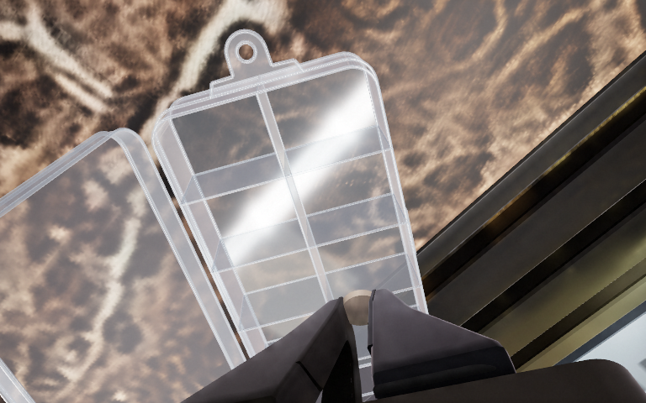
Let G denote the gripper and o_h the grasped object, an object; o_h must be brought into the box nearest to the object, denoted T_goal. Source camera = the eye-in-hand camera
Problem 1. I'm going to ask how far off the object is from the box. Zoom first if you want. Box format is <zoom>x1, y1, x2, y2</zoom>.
<zoom>270, 180, 490, 400</zoom>
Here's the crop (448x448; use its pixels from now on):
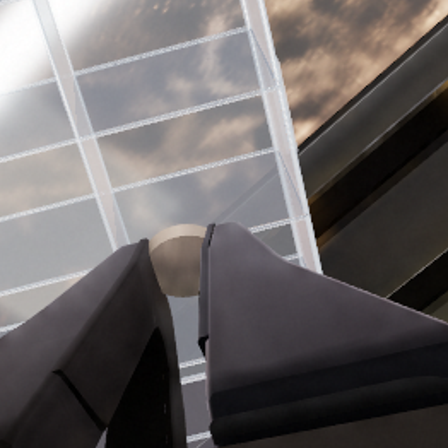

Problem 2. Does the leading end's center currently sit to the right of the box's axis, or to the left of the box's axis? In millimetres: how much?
left, 4.2 mm

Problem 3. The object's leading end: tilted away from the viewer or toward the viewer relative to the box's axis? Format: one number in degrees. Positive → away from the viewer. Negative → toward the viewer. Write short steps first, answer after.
Leading end at [183, 250]
10 mm back along its center line: [190, 299]
If it were straight, that would be at [193, 296]
The difference has a component of 2.2 px away from the viewer
At about 5.44 px/mm, that's 2.2 / 5.44 = 0.4 mm
Its rear end leans asin(0.4 / 10) = 2° that way, so its leading end points toward the viewer
=> -2

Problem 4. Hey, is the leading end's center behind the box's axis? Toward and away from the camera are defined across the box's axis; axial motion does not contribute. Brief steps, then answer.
Leading end at [183, 250], box at [195, 179]
Gap along the axis ≈ 9.9 mm
Pushed straight in, it lands at [175, 209]
Its miss has a component of 24.9 px away from the viewer
Scale that way ≈ 5.19 px/mm
Offset = 24.9 / 5.19 = 4.8 mm
=> yes

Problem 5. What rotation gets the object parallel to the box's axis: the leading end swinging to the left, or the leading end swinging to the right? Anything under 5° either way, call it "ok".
ok
